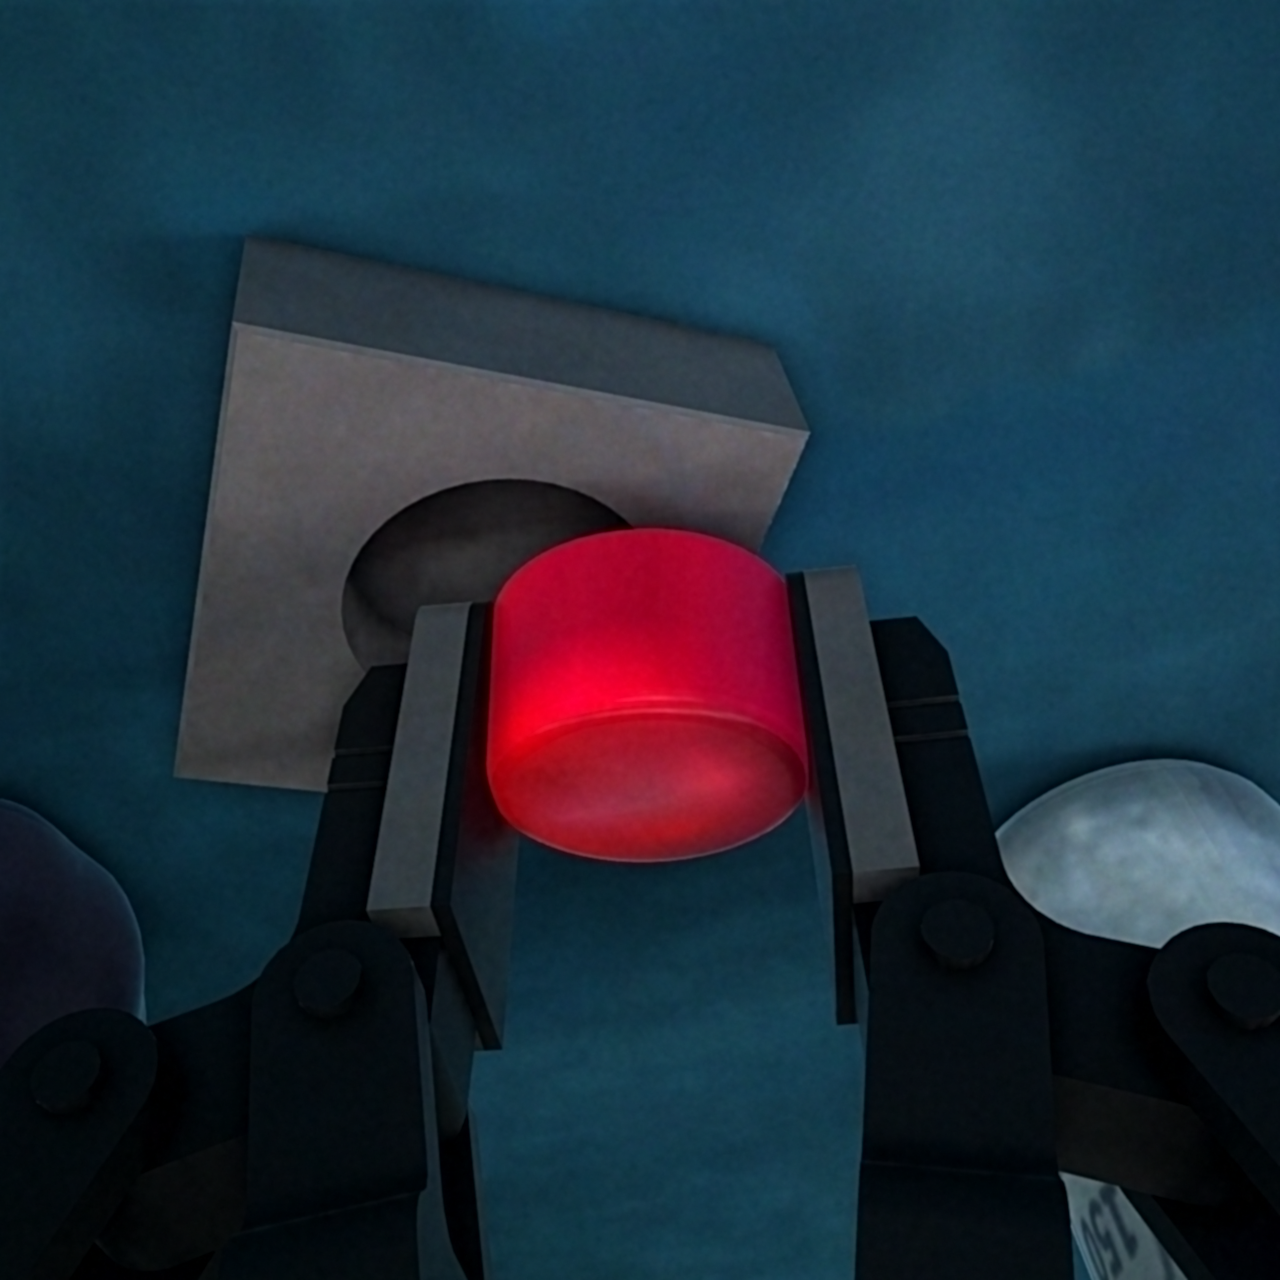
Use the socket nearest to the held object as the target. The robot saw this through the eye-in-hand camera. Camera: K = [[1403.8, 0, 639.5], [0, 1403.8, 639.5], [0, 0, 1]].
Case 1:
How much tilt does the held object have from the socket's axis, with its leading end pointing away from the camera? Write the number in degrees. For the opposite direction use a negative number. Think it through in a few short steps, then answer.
Leading end at [644, 625]
10 mm back along its center line: [646, 711]
If it were straight, that would be at [659, 694]
The difference has a component of 17.3 px away from the camera
At about 7.63 px/mm, that's 17.3 / 7.63 = 2.3 mm
Its back end leans asin(2.3 / 10) = 13° that way, so its leading end points toward the camera
So: -13
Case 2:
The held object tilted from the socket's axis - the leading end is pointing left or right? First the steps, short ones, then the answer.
Leading end at [644, 625]
10 mm back along its center line: [646, 711]
If it were straight, that would be at [659, 694]
The difference has a component of 14.6 px left
At about 10.6 px/mm, that's 14.6 / 10.6 = 1.4 mm
Its back end leans asin(1.4 / 10) = 8° that way, so its leading end points right
So: Right
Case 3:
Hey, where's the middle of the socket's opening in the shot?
[503, 611]
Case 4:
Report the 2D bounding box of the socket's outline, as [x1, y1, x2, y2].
[341, 478, 659, 725]
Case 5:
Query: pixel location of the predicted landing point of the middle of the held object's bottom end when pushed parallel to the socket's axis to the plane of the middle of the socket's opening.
[637, 597]
